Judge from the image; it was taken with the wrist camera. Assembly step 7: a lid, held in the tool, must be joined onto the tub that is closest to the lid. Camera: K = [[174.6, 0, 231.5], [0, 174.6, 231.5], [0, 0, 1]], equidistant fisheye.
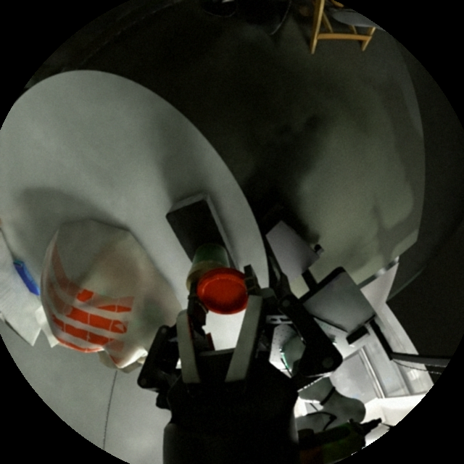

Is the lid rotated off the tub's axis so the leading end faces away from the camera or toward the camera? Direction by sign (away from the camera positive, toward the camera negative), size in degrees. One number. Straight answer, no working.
9
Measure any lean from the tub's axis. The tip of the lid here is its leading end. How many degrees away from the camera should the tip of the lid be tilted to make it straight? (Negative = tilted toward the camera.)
-9°
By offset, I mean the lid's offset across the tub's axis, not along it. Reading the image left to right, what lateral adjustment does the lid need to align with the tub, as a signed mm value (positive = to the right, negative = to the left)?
-14.1 mm
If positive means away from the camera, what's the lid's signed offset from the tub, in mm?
-3.6 mm
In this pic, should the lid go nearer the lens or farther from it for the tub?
Farther
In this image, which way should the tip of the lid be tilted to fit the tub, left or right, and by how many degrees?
Left, 6 degrees
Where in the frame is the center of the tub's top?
[209, 286]
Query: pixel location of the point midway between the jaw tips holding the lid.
[224, 278]
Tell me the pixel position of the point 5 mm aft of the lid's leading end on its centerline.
[224, 294]
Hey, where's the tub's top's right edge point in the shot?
[234, 285]
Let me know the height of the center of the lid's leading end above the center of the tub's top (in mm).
9.8
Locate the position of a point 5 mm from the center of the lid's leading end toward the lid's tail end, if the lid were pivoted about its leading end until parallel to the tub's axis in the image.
[225, 295]
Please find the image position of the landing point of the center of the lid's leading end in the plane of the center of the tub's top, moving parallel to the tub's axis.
[224, 283]
